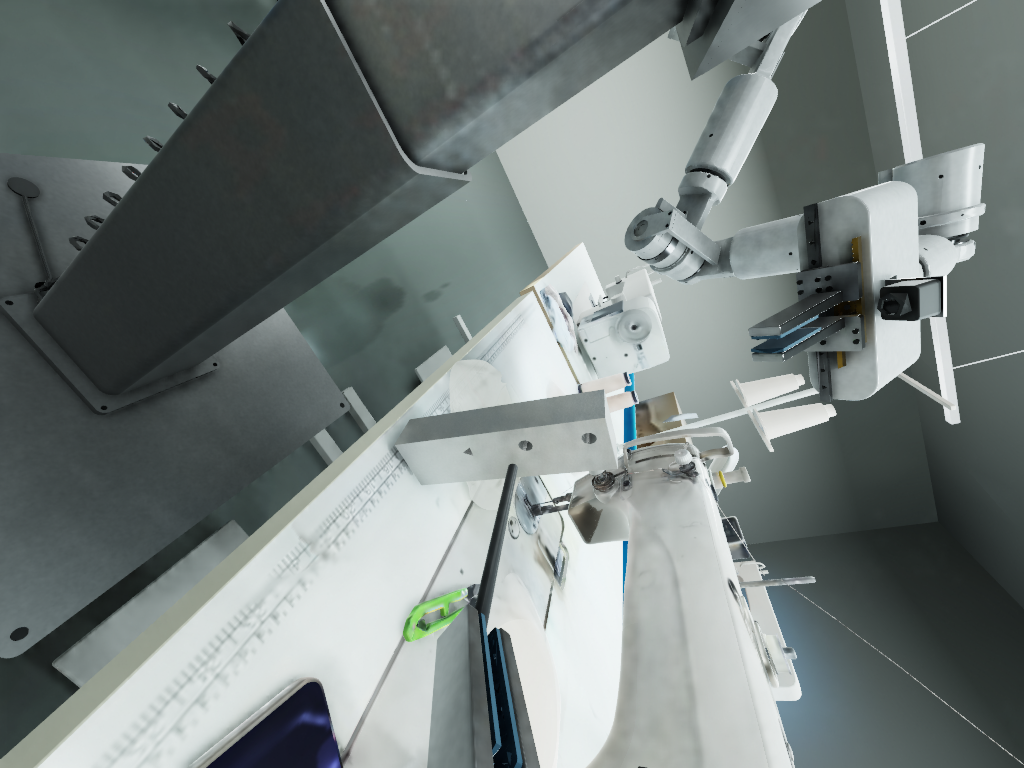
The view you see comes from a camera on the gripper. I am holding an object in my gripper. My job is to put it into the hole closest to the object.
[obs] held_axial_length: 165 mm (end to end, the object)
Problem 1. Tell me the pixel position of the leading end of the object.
(512, 467)

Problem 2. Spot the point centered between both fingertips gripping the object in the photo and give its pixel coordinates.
(474, 638)

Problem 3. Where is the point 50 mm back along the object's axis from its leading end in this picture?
(502, 517)

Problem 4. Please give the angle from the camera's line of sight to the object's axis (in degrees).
36°

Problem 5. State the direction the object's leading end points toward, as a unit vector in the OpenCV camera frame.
[0.13, -0.38, 0.92]

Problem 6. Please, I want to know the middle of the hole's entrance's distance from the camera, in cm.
28.2 cm

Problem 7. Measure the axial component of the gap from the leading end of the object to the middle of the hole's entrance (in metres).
0.0223 m

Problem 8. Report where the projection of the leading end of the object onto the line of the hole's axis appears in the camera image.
(520, 468)

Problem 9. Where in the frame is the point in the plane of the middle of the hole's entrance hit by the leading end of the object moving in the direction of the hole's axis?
(518, 445)

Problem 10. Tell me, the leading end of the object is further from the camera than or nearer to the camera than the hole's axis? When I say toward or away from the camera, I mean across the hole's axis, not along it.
Further

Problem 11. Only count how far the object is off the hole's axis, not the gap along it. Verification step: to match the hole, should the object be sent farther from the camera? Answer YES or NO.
NO

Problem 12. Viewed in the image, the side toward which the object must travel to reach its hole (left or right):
Right

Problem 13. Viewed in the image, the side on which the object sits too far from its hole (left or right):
Left

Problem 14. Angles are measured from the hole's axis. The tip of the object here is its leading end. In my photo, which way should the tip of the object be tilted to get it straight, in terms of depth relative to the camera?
Toward the camera
